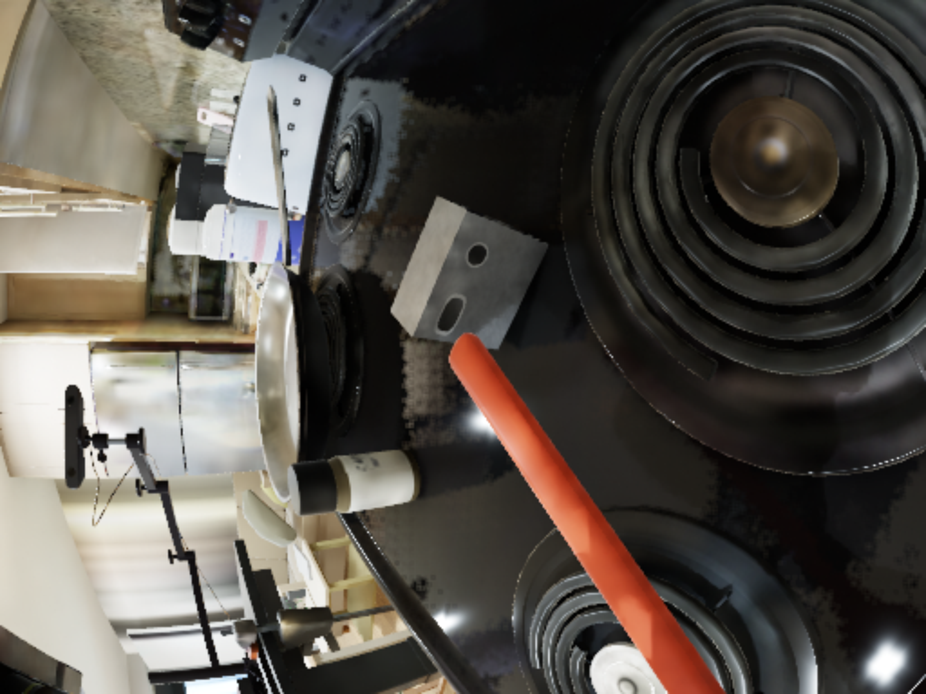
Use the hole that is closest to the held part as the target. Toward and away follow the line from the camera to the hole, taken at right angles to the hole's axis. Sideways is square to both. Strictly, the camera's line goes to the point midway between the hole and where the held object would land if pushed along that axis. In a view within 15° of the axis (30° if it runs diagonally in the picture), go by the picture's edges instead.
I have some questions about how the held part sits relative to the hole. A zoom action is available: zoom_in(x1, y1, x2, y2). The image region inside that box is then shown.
zoom_in(360, 260, 570, 470)
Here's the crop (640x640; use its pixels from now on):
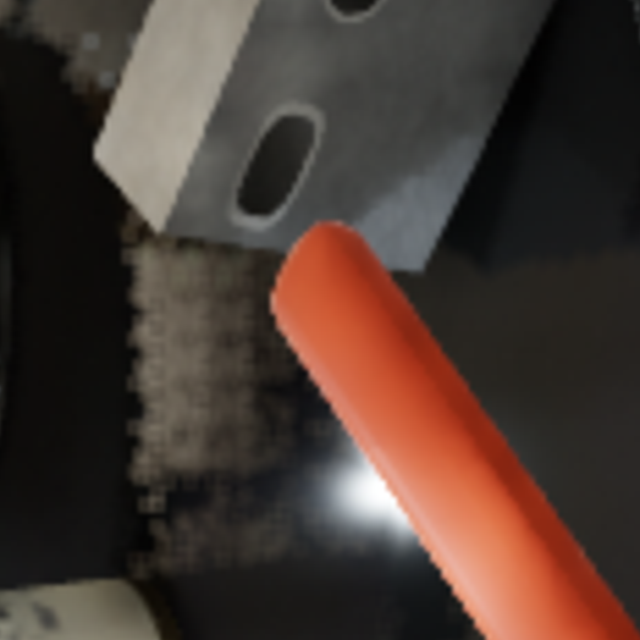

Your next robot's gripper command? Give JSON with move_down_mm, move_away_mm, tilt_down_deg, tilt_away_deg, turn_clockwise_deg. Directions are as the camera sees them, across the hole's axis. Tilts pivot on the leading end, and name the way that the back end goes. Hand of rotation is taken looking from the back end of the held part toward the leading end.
{"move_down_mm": -6.5, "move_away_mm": 6.2, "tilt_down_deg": -8, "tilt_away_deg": -2, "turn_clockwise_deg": 0}

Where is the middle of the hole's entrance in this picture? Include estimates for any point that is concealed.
(276, 166)

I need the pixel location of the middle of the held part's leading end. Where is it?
(302, 254)

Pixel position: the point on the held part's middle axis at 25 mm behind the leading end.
(385, 376)

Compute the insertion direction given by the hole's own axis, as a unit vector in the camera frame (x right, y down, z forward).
[-0.50, -0.50, 0.70]

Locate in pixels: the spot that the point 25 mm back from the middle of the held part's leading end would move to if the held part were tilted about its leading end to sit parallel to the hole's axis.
(402, 355)

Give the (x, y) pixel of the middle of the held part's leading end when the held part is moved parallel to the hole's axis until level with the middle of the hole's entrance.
(224, 176)
